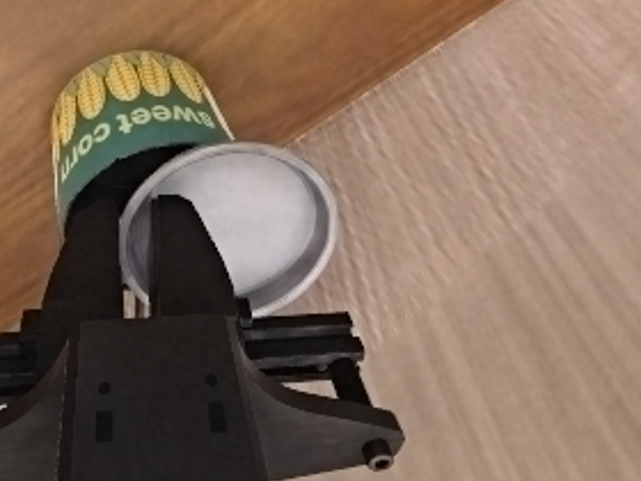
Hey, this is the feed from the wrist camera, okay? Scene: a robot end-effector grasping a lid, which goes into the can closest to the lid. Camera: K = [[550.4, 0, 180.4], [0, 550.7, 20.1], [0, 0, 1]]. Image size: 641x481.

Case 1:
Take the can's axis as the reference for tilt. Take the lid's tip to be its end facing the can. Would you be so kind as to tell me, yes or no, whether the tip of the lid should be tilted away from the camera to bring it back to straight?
No
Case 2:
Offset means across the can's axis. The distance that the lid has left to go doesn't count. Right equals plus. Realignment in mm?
-18.2 mm
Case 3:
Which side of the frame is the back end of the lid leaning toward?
Left
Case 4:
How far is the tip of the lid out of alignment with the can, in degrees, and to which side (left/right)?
5 degrees, right
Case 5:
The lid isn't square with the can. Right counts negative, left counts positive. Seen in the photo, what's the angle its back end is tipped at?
5°
